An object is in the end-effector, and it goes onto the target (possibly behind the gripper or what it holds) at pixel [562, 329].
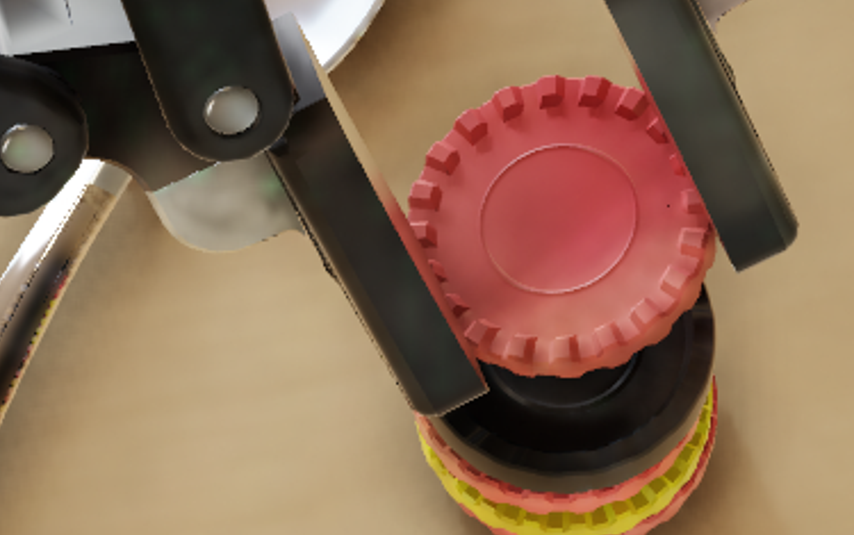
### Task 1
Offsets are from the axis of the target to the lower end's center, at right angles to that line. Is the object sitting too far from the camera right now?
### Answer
Yes

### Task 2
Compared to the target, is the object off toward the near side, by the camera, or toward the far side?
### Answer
Toward the far side, 7.9 mm.

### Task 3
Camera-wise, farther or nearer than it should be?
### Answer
Farther

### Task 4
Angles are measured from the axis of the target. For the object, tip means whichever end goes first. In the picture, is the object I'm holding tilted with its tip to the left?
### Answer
No

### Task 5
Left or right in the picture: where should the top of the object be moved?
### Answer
Right

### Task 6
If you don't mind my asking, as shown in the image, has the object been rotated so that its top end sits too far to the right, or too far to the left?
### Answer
Its top end sits 12° too far to the left.
